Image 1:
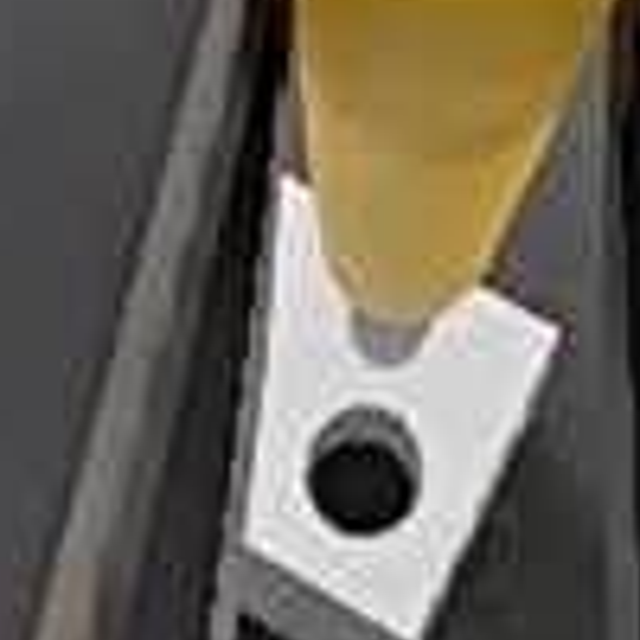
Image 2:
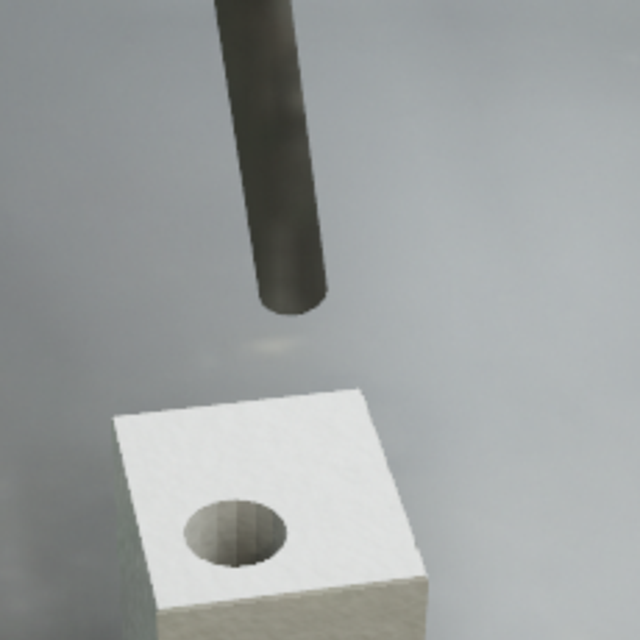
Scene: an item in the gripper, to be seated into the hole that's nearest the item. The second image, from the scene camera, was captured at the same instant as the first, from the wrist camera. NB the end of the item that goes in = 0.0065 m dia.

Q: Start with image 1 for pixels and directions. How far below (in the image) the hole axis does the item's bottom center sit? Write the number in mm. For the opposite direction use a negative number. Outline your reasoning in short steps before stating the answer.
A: Bottom at (388, 325), hole at (364, 470)
Gap along the axis ≈ 26.8 mm
Pushed straight in, it lands at (376, 388)
Its miss has a component of 82.5 px toward the top of the picture
Scale that way ≈ 12.61 px/mm
Offset = 82.5 / 12.61 = 6.5 mm
Answer: -6.5

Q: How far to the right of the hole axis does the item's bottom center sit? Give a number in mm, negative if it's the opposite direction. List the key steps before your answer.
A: Bottom at (388, 325), hole at (364, 470)
Gap along the axis ≈ 26.8 mm
Pushed straight in, it lands at (376, 388)
Its miss has a component of 10.0 px to the right
Scale that way ≈ 11.4 px/mm
Offset = 10.0 / 11.4 = 0.9 mm
Answer: +0.9

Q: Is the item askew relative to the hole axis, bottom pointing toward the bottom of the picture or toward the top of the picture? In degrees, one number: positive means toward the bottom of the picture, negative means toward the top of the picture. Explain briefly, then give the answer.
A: Bottom at (388, 325)
50 mm back along its center line: (396, 282)
If it were straight, that would be at (416, 177)
The difference has a component of 103.5 px toward the bottom of the picture
At about 15.42 px/mm, that's 103.5 / 15.42 = 6.7 mm
Its back end leans asin(6.7 / 50) = 8° that way, so its bottom points toward the top of the picture
Answer: -8

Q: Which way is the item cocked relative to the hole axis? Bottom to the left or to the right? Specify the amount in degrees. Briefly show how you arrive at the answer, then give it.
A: Bottom at (388, 325)
50 mm back along its center line: (396, 282)
If it were straight, that would be at (416, 177)
The difference has a component of 16.7 px to the left
At about 14.39 px/mm, that's 16.7 / 14.39 = 1.2 mm
Its back end leans asin(1.2 / 50) = 1° that way, so its bottom points to the right
Answer: 1 degree right
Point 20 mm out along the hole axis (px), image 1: (372, 428)
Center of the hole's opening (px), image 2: (235, 532)
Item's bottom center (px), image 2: (294, 297)
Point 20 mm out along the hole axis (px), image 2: (234, 375)
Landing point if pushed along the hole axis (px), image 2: (291, 512)
